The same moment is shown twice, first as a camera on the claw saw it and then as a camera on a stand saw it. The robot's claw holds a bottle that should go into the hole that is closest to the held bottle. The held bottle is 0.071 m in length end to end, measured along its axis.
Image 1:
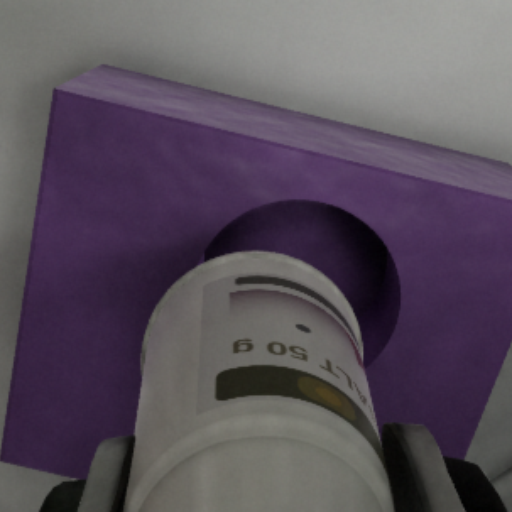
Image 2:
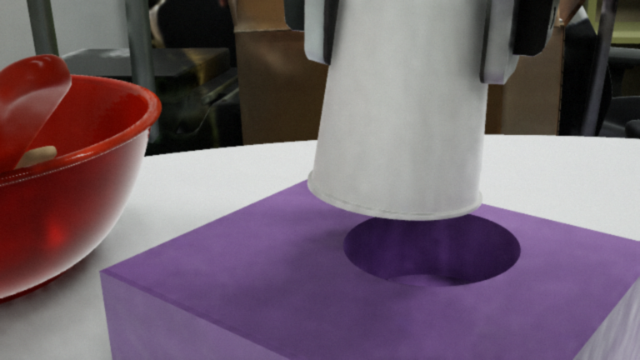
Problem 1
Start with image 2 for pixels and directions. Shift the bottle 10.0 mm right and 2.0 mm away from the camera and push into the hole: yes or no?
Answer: No. Tilt the bottle's back end 5° left and 4° towards the camera, pivoting on its leading end. Then make that move, and slide it straight in.
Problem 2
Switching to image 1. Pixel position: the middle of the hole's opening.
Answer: (295,301)
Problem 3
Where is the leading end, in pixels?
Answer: (252,356)
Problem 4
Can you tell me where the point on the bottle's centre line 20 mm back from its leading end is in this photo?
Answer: (253,410)
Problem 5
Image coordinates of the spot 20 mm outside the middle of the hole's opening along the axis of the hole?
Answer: (296,349)
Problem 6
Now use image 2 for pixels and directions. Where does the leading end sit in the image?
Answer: (393,193)
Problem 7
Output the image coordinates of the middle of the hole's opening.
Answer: (430,243)
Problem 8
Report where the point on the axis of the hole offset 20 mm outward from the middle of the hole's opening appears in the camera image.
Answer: (432,174)
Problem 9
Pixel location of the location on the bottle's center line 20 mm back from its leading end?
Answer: (402,118)
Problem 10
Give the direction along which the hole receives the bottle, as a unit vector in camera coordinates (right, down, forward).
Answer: [0.02, 0.94, 0.35]
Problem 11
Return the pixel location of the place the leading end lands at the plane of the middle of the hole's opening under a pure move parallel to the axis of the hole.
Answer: (393,245)
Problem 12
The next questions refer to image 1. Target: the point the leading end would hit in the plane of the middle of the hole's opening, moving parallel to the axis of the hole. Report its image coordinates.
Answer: (256,319)
